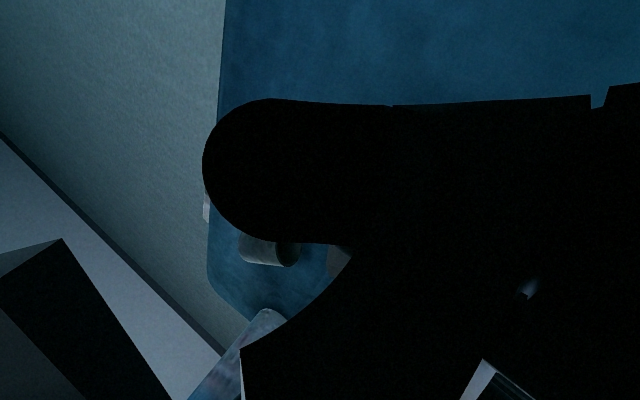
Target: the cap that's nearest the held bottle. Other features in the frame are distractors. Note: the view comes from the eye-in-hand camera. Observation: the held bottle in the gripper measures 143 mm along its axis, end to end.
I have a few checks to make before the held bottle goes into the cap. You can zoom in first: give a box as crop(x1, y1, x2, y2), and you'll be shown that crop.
crop(240, 180, 370, 310)
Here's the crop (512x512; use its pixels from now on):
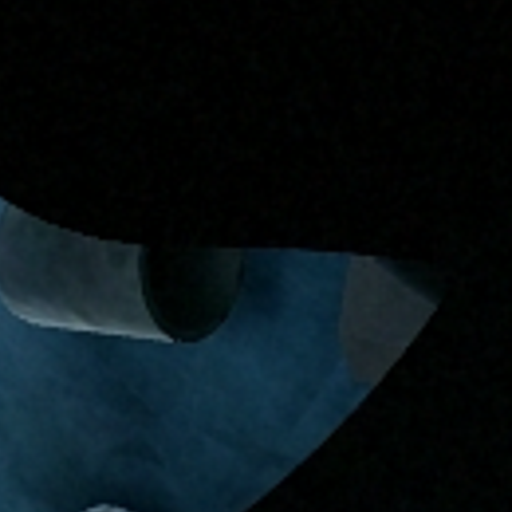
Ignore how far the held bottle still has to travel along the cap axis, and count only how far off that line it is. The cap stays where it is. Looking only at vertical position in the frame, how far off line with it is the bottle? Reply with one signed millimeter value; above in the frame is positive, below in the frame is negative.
-5 mm
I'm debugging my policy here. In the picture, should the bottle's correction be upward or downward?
Upward
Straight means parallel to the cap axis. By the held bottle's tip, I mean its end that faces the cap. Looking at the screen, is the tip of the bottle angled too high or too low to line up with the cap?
Too high
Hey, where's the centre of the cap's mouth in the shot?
[198, 253]
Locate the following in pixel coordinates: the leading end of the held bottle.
[377, 297]
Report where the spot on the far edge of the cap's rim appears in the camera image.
[241, 257]
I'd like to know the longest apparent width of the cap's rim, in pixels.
153
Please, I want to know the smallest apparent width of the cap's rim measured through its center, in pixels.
93
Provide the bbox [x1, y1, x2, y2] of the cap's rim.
[147, 179, 240, 331]
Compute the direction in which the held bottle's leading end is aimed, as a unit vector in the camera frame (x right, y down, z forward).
[-0.86, -0.06, 0.51]
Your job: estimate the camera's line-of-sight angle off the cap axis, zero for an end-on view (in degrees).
51.9
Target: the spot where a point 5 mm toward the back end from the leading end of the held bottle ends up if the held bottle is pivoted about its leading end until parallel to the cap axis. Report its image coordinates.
[411, 300]
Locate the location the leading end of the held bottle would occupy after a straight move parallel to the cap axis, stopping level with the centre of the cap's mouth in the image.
[193, 283]
